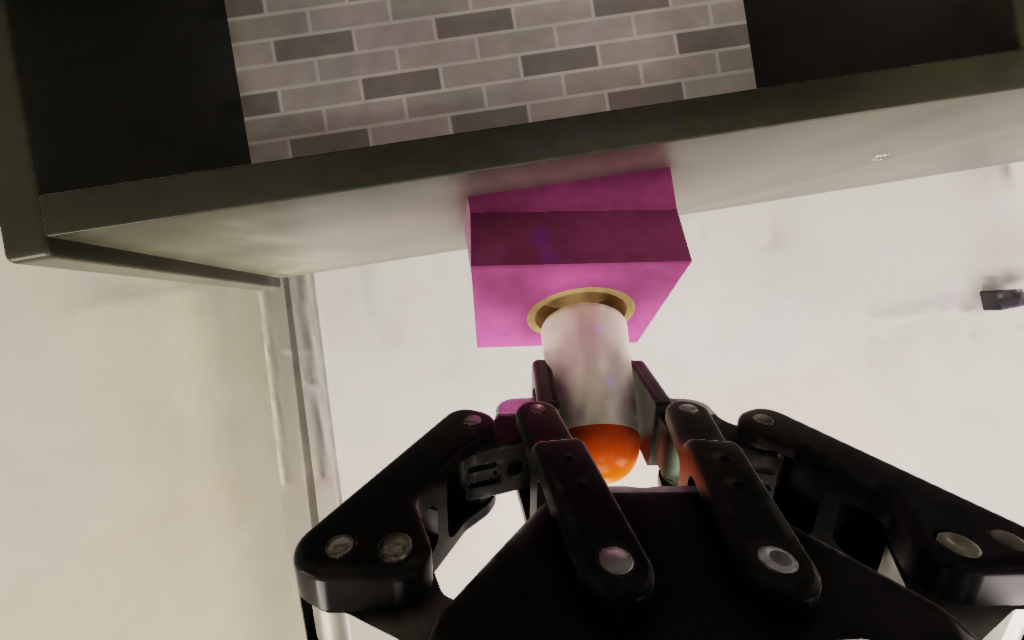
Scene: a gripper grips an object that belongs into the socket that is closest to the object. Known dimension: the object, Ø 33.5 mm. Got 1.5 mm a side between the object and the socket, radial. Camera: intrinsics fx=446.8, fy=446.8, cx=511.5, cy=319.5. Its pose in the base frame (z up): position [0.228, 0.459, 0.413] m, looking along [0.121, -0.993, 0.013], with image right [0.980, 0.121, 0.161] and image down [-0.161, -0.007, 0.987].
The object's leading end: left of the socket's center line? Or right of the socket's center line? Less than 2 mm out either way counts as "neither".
neither
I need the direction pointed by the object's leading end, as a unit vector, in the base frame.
[0.19, -0.54, -0.82]
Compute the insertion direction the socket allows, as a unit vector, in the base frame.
[0.15, -0.46, -0.88]
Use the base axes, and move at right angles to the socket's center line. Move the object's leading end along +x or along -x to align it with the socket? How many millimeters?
-x, 0.5 mm
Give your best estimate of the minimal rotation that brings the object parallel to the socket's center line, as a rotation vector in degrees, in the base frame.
[6, 3, -1]
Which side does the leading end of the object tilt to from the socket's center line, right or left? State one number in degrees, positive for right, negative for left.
1
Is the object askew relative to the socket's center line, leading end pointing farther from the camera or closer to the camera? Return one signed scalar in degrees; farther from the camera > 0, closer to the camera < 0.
6
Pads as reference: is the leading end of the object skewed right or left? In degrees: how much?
0 degrees
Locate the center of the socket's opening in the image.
[580, 315]
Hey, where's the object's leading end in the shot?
[582, 324]
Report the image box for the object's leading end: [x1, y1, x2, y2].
[542, 300, 624, 345]
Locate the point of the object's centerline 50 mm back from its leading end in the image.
[597, 449]
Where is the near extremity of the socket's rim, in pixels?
[577, 293]
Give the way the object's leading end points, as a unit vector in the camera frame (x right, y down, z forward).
[-0.01, -0.83, 0.55]
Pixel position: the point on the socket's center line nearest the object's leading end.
[581, 324]
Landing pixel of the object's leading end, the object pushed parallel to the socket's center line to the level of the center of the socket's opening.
[581, 315]
